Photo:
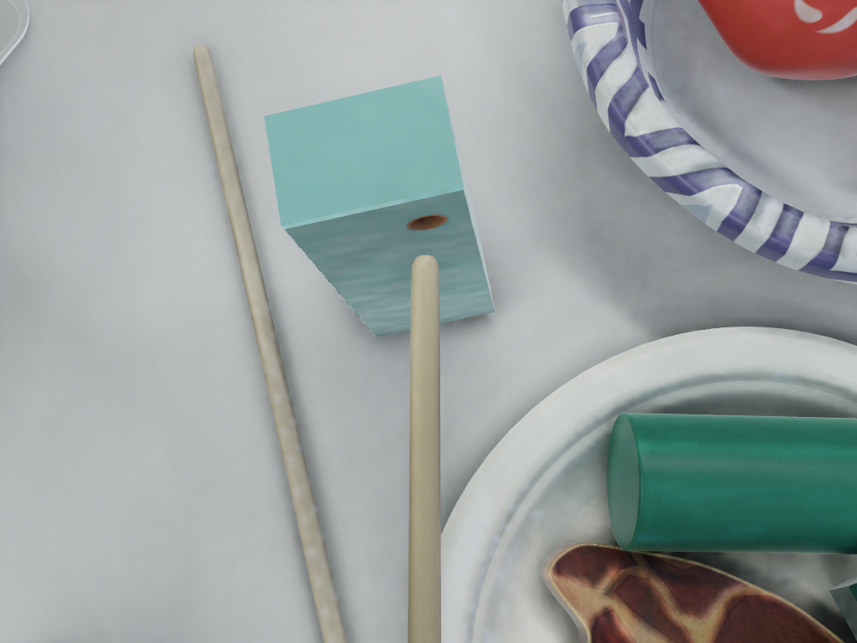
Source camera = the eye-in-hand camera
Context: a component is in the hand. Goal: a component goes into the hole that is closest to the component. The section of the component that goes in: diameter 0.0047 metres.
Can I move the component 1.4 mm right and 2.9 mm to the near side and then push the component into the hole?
No. That move goes the wrong way. Swing the component's rear end 10° right and 5° to the far side, pivoting on its leading end. Move the component 1.4 mm right and 2.9 mm to the far side. Then guide it straight in.
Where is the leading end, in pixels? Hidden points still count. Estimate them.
[425, 258]
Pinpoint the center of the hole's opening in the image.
[427, 222]
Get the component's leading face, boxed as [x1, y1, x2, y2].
[412, 253, 438, 263]
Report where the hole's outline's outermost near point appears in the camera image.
[426, 216]
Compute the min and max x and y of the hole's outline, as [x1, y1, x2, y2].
[410, 215, 444, 229]
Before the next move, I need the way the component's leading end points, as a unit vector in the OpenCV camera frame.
[0.00, -0.95, 0.32]
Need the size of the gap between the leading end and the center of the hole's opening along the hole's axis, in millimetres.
7.3 mm
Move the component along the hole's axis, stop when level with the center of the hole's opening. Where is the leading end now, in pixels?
[417, 218]
